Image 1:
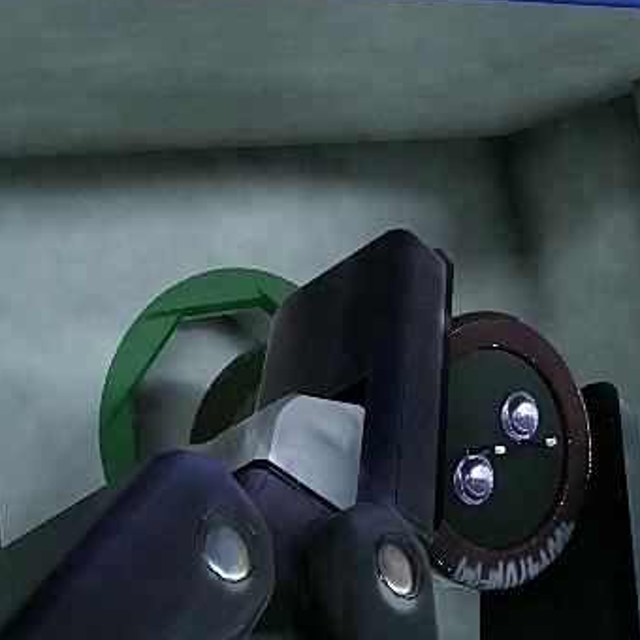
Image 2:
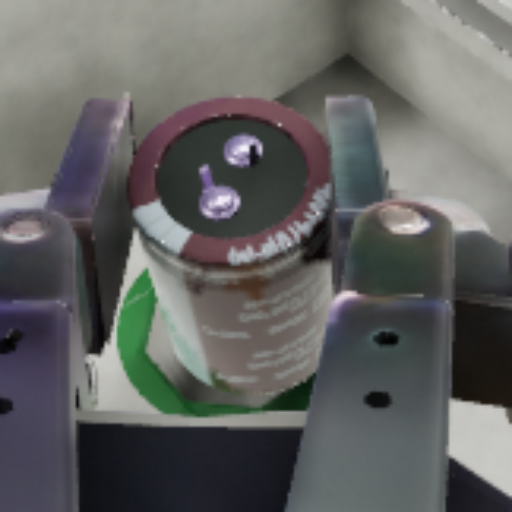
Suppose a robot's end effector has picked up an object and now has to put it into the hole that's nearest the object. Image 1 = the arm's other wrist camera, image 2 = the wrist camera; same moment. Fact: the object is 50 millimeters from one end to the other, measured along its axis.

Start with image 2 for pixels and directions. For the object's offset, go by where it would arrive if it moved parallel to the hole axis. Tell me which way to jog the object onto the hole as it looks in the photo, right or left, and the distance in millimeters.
Left, 3.7 millimeters

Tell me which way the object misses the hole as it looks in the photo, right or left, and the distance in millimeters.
Right, 3.7 millimeters

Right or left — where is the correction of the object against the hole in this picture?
Left

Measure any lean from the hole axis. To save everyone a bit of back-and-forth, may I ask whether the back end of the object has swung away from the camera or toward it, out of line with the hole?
Toward

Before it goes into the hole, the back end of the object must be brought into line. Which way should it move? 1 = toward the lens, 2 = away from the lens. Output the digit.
2

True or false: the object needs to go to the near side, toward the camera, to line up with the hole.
False
